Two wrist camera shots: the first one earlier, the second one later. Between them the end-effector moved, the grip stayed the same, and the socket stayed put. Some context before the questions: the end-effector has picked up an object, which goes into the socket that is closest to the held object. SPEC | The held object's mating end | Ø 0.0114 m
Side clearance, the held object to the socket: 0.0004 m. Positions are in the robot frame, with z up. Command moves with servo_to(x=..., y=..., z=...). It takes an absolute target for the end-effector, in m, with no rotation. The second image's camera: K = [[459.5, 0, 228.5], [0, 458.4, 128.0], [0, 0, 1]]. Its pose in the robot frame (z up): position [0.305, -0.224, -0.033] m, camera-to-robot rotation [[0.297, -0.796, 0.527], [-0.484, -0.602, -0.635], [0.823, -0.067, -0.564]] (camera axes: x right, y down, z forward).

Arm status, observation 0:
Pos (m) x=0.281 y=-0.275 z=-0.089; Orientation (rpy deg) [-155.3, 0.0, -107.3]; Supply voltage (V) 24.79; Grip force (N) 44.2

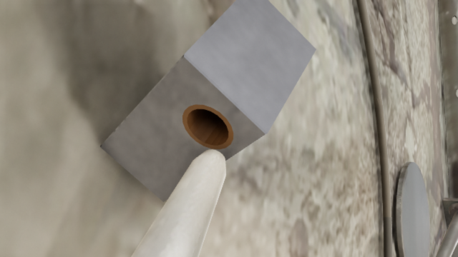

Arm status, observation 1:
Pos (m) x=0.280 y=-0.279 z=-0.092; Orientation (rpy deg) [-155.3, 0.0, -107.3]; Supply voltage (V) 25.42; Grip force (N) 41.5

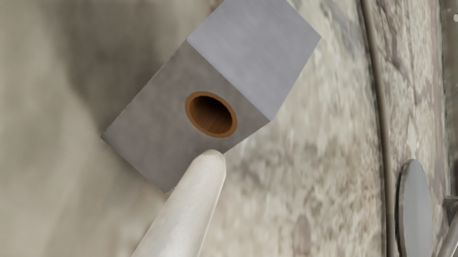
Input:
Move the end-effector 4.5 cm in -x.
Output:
servo_to(x=0.235, y=-0.279, z=-0.092)
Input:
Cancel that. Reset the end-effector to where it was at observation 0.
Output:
servo_to(x=0.281, y=-0.275, z=-0.089)
